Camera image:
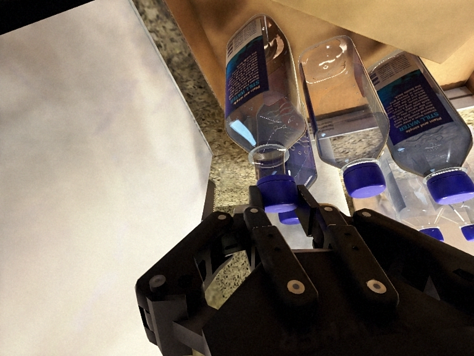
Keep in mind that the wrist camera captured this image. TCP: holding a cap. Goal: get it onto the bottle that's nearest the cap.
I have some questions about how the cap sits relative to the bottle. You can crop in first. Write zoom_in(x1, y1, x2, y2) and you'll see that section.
zoom_in(230, 150, 330, 250)
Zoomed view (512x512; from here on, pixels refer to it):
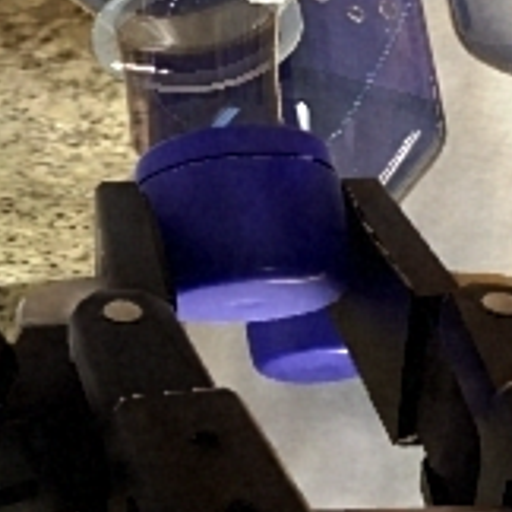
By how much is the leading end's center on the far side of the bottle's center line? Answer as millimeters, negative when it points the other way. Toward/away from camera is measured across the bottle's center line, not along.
0
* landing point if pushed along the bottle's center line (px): (228, 134)
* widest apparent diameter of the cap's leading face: 199 px
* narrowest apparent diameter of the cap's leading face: 67 px
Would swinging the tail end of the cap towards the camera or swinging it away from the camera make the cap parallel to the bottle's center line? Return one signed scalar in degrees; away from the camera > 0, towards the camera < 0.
-8
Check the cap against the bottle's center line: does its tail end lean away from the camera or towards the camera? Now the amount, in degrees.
8° away
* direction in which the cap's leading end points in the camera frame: [-0.03, -0.93, 0.36]
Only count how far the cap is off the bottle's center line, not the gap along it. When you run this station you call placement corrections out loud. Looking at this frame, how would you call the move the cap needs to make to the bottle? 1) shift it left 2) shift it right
1
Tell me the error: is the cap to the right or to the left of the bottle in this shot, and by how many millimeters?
To the right, 3 millimeters
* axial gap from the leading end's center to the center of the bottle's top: 4 mm
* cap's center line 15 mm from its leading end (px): (241, 256)
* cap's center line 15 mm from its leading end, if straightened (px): (240, 252)
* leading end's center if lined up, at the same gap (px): (208, 162)
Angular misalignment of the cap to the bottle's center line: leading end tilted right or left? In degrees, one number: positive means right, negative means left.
0
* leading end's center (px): (230, 159)
